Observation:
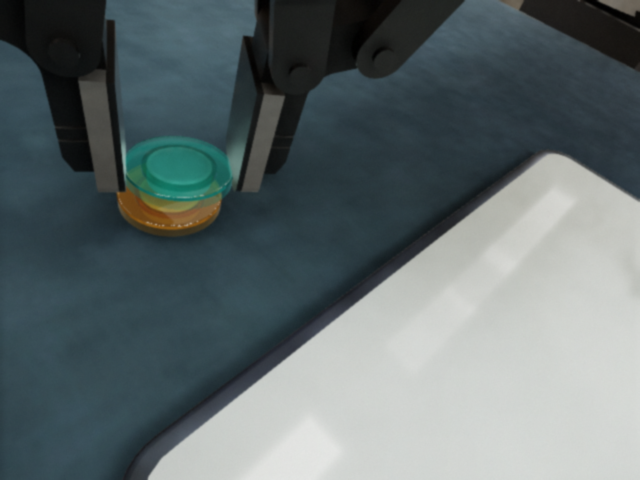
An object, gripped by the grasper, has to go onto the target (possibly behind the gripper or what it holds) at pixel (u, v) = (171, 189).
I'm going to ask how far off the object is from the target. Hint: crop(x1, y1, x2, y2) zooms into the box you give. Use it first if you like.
crop(90, 80, 330, 320)
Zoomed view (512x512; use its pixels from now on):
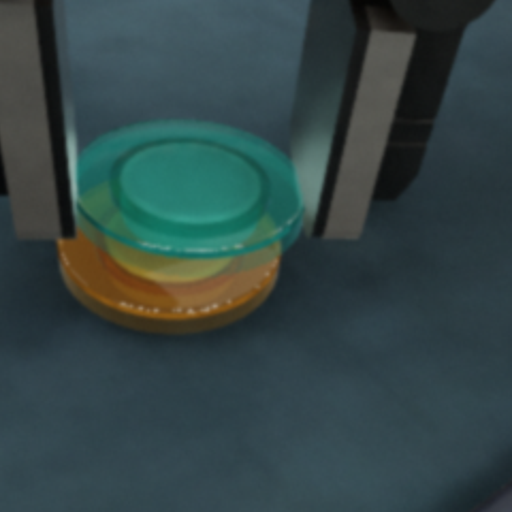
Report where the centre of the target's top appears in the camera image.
(173, 232)
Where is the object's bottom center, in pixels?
(190, 213)
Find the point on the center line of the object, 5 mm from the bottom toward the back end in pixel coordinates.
(191, 183)
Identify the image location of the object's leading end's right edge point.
(301, 219)
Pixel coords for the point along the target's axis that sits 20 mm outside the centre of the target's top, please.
(174, 115)
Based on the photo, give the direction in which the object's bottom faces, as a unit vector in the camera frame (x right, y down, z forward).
[-0.23, 0.71, 0.66]
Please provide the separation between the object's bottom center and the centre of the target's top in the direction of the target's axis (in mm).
5.2 mm
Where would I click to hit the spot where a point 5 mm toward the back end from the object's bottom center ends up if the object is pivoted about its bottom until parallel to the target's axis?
(191, 184)
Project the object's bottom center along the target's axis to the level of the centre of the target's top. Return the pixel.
(190, 241)
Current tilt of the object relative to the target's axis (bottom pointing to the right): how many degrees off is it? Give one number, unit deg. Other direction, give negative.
0
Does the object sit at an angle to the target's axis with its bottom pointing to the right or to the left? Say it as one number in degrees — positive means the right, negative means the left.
0
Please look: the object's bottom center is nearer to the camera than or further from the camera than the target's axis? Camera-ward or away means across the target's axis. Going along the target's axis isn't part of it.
Nearer
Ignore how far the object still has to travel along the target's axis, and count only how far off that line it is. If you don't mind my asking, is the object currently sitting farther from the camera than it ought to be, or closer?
closer
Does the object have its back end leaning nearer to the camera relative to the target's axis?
No
